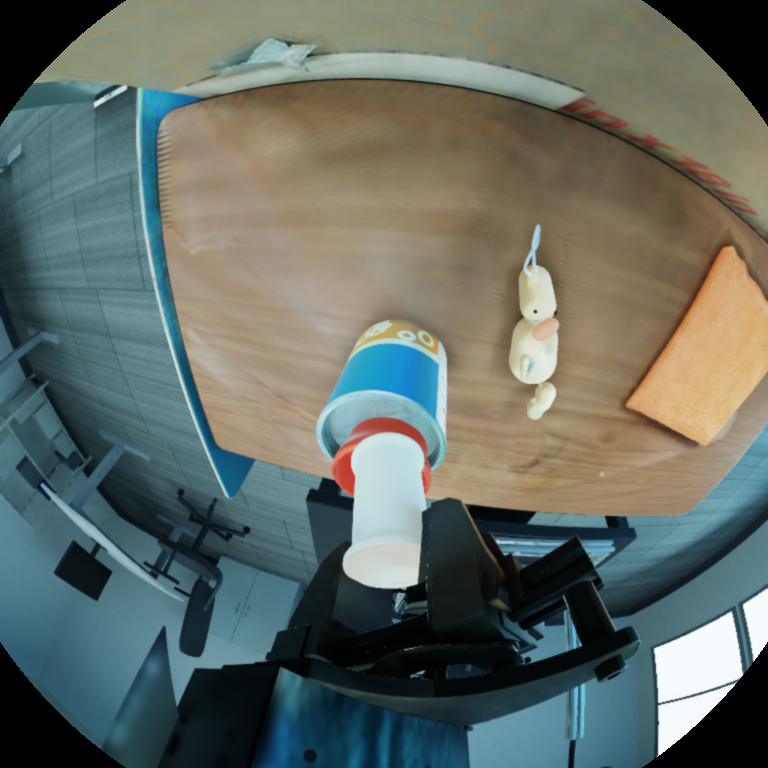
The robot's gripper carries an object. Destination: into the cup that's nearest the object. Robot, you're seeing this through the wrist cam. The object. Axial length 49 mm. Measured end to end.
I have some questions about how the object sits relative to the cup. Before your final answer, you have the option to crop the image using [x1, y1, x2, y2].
[190, 270, 540, 620]
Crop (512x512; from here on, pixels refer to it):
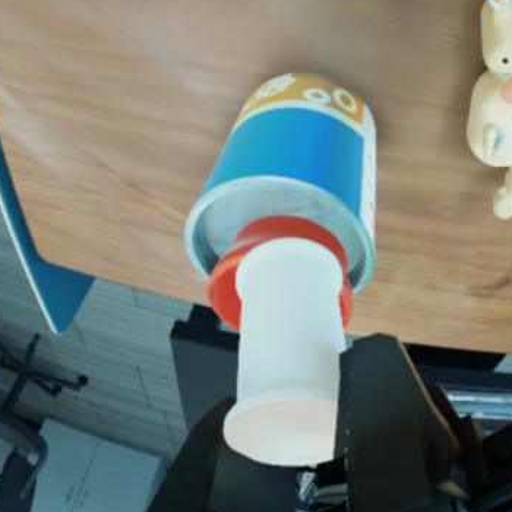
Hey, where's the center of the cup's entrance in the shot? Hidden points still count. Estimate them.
(278, 307)
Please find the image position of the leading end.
(288, 278)
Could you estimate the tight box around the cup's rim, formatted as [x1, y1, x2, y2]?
[213, 261, 346, 344]
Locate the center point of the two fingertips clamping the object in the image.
(308, 389)
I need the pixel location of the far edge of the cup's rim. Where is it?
(271, 341)
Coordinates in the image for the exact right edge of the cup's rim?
(344, 320)
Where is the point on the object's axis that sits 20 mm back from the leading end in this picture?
(291, 332)
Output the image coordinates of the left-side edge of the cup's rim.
(212, 292)
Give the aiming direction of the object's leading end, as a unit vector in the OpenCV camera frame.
[-0.02, -0.47, 0.88]
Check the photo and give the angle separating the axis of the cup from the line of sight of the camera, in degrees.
54
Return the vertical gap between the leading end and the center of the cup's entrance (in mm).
5.2
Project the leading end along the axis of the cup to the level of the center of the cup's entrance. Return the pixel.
(291, 265)
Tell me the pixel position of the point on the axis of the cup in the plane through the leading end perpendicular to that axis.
(275, 320)
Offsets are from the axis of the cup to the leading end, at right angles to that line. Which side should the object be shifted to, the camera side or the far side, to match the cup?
The far side, 21.4 mm.
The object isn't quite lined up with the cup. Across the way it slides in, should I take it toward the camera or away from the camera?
away
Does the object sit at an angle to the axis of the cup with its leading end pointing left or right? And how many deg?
10° left
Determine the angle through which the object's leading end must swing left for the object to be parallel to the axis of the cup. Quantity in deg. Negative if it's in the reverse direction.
-10
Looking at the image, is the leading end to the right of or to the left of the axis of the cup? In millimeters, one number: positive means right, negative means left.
1.2
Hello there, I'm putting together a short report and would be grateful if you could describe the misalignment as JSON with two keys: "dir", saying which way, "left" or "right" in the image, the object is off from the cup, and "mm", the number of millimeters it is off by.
{"dir": "right", "mm": 1.2}
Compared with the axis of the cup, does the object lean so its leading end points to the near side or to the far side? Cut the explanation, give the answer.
Far side
